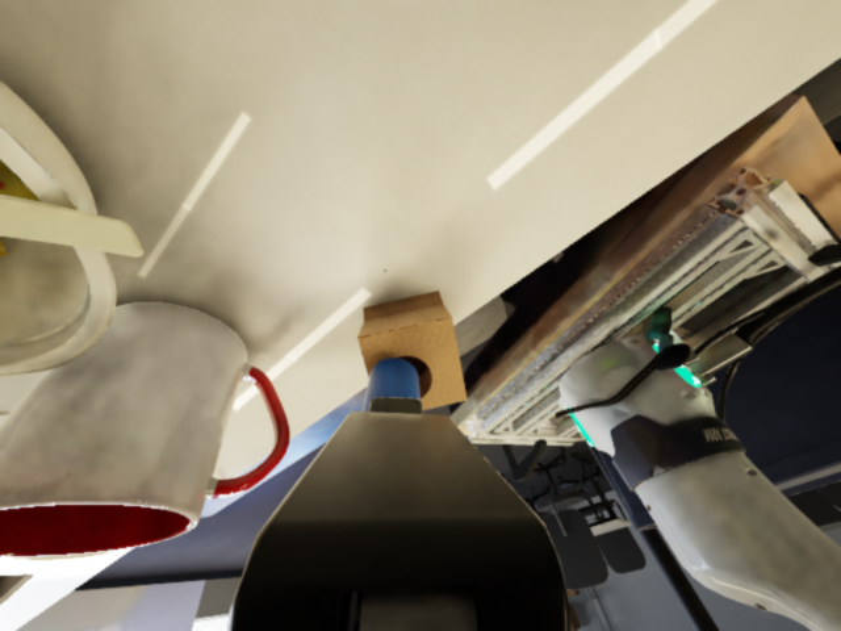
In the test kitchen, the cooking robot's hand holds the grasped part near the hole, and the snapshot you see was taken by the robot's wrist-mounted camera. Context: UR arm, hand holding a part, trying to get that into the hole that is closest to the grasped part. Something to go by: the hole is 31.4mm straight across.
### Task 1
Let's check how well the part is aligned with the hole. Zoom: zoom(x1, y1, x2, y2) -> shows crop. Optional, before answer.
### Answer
zoom(330, 300, 470, 440)
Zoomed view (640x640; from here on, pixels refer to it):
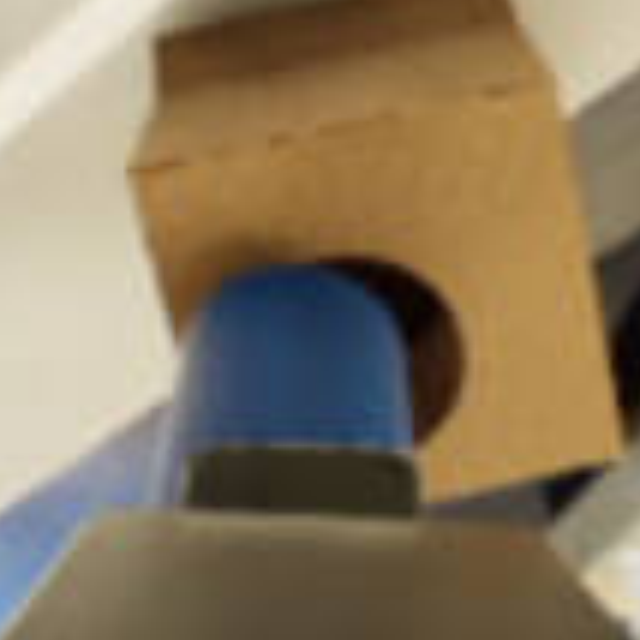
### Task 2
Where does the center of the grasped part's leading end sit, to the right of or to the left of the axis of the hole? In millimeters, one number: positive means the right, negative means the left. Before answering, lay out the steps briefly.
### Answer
Leading end at [292, 364], hole at [350, 364]
Gap along the axis ≈ 1.1 mm
Pushed straight in, it lands at [292, 360]
Its miss has a component of 57.9 px to the left
Scale that way ≈ 7.46 px/mm
Offset = 57.9 / 7.46 = 7.8 mm
Final answer: -7.8
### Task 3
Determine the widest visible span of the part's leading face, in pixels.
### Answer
224 px
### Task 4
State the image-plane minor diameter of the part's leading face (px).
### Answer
195 px
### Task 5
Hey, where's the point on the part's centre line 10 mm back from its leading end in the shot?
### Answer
[289, 405]
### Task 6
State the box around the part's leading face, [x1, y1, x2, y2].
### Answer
[180, 263, 404, 459]
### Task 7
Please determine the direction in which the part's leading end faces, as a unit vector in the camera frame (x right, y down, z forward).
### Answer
[-0.05, -0.32, 0.95]
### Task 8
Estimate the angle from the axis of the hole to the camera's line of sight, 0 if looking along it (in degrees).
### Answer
27°
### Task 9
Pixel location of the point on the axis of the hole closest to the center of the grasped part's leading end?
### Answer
[350, 368]
